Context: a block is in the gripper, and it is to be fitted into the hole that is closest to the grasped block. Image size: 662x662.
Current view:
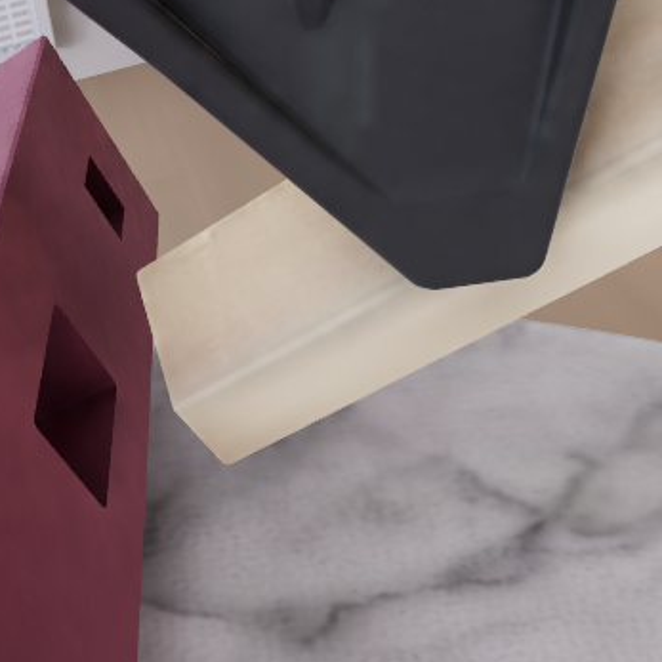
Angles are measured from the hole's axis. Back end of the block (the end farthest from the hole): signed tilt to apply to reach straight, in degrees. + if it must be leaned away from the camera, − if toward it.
-4°

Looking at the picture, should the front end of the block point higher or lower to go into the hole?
higher

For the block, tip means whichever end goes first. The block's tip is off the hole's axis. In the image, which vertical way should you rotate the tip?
Up

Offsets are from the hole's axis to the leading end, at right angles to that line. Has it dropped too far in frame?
Yes

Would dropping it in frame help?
No

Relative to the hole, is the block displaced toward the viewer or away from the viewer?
Away from the viewer
